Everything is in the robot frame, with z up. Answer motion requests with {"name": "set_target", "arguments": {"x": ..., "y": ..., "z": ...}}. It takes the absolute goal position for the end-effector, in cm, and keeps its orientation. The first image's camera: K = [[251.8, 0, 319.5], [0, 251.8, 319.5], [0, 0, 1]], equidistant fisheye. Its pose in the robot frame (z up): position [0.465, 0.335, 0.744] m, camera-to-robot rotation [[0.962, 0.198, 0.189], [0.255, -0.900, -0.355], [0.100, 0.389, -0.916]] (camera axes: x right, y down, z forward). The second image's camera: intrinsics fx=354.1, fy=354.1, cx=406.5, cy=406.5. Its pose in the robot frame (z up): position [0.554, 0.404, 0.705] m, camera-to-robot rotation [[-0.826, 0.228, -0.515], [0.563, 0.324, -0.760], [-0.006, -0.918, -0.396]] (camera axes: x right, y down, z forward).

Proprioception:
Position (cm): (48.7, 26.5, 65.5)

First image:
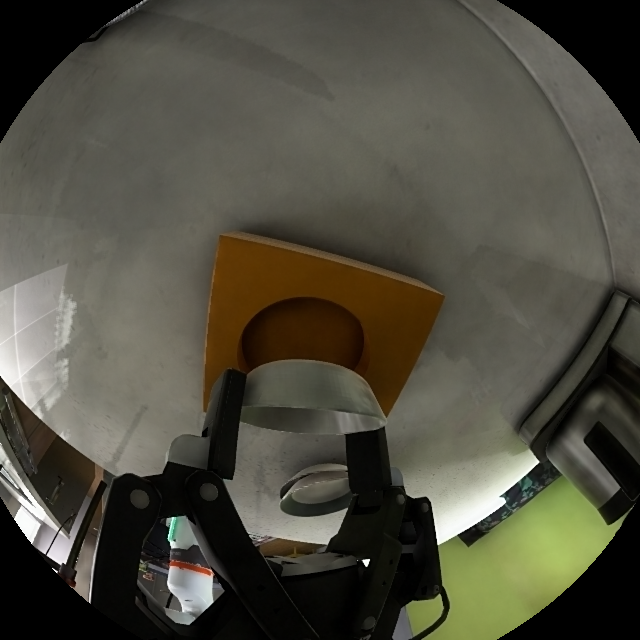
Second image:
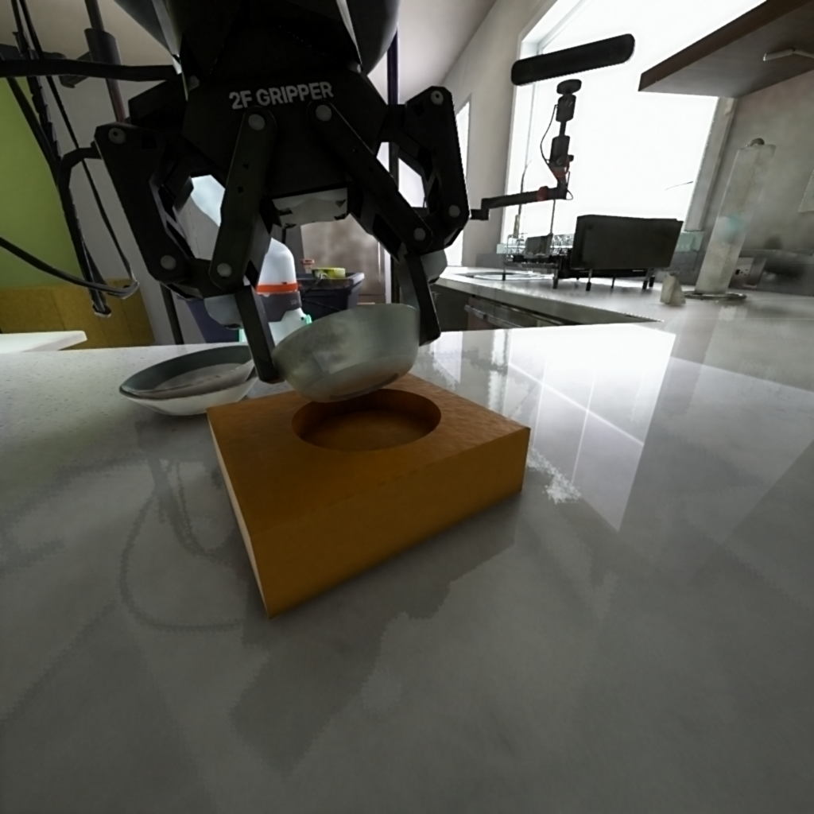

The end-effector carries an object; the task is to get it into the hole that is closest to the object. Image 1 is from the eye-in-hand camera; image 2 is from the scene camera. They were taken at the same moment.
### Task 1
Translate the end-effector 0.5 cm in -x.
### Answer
{"name": "set_target", "arguments": {"x": 48.2, "y": 26.5, "z": 65.5}}
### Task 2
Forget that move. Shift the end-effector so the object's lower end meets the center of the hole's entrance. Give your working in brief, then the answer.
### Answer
Now at (48.7, 26.5, 65.5)
Move by (-0.1, 0.0, -1.3)
x: 48.7 - 0.1 = 48.6
y: 26.5 + 0.0 = 26.5
z: 65.5 - 1.3 = 64.2
Answer: {"name": "set_target", "arguments": {"x": 48.6, "y": 26.5, "z": 64.2}}
